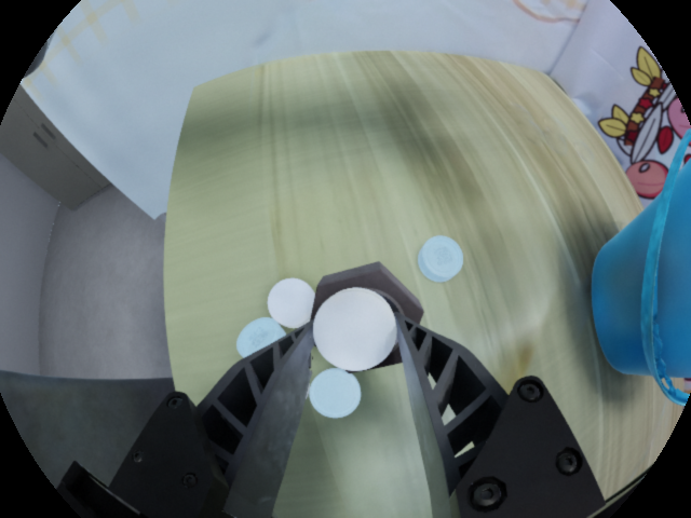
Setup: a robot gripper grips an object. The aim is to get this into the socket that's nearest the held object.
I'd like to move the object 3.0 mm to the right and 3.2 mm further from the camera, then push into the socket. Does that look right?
No. Swing the object's back end 2° to the right and 15° further from the camera, pivoting on its leading end. Then make that move, and push it straight in.
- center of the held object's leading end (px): (356, 325)
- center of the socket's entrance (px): (363, 327)
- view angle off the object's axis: 13°
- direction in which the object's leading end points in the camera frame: [0.12, 0.04, 0.99]
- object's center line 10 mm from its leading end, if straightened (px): (354, 337)
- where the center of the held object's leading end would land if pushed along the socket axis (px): (357, 320)
